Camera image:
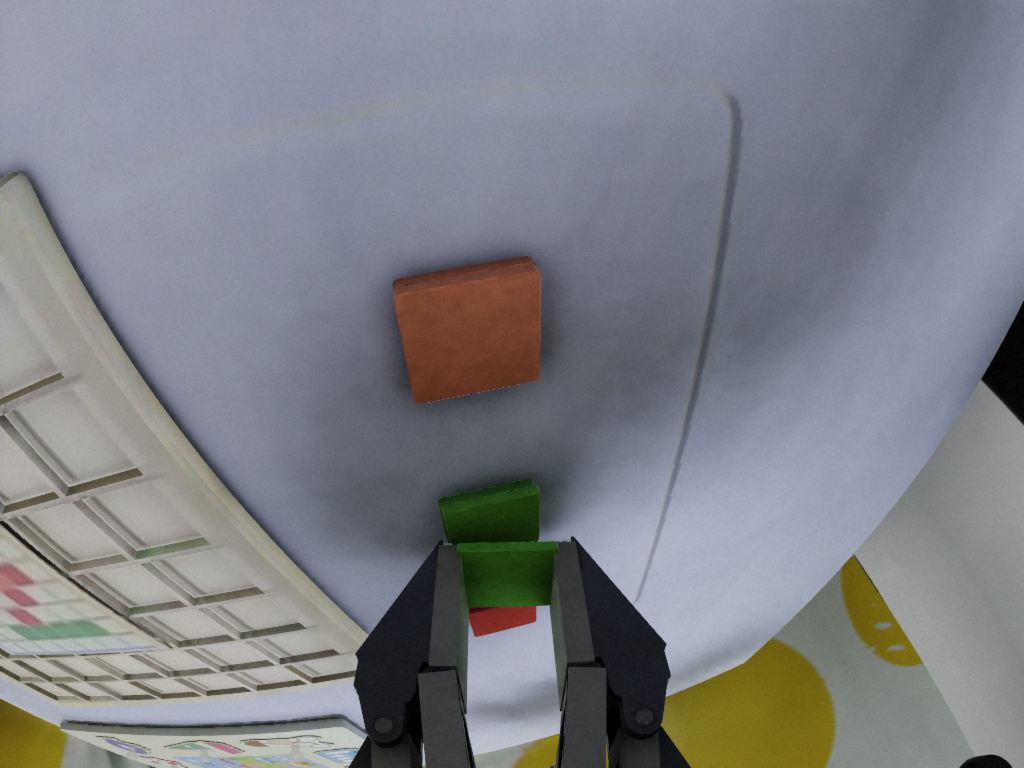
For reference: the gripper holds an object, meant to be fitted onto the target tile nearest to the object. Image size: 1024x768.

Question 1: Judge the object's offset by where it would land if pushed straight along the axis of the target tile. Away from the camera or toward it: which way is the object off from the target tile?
away

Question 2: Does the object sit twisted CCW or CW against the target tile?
It sits twisted 4° CW.

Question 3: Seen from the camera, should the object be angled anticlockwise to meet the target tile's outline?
Yes

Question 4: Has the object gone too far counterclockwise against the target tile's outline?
No

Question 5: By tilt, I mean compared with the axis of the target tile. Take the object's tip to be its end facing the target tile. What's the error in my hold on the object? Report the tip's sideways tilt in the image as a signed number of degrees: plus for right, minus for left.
11°

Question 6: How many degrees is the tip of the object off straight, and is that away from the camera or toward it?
13°, away from the camera
